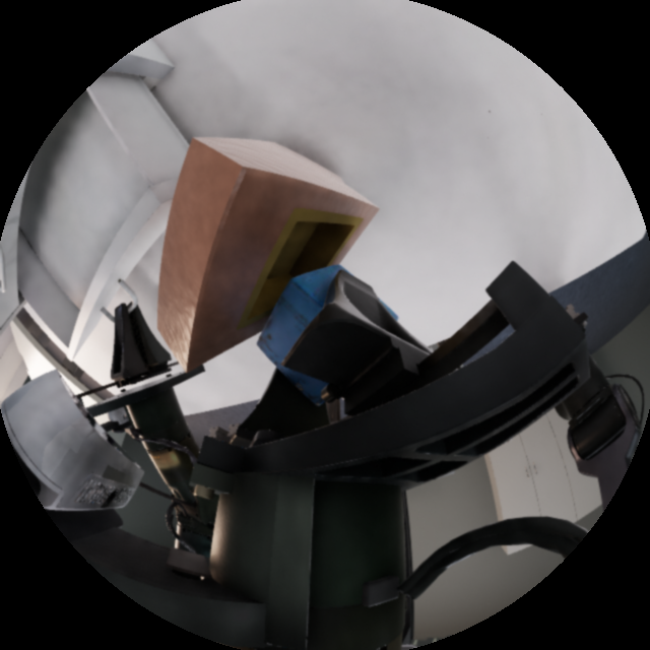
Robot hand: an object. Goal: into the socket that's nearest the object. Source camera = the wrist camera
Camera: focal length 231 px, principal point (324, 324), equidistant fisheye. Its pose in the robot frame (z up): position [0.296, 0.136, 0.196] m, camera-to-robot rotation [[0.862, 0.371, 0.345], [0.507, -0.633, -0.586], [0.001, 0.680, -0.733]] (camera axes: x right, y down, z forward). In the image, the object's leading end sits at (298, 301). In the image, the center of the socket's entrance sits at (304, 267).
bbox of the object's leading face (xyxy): [254, 262, 339, 344]
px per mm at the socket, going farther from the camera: 0.7
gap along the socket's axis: 3.4 mm
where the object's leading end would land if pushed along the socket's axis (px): (294, 297)
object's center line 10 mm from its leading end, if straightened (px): (310, 313)
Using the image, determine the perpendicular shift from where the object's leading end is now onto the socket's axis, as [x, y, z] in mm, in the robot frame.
[-5.5, 24.9, 8.0]
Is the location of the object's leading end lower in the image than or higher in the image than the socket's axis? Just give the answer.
lower
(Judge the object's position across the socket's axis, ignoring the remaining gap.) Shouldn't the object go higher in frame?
Yes
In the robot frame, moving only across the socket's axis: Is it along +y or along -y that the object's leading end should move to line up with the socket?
+y
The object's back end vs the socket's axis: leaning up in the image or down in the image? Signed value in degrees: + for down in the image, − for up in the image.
-1
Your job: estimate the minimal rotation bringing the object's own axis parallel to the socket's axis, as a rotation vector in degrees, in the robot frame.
[1, 0, -1]
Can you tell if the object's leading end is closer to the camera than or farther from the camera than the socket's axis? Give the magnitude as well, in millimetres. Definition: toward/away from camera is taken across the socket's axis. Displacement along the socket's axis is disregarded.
21.8 mm farther
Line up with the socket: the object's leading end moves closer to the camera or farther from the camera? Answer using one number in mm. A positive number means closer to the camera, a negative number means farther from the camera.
21.8
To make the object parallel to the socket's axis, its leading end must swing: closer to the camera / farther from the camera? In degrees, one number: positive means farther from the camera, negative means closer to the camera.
0
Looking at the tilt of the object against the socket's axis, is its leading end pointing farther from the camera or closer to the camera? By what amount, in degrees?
0 deg
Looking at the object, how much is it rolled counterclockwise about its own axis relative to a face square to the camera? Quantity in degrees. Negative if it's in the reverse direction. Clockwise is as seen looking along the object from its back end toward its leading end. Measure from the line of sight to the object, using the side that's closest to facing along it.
35
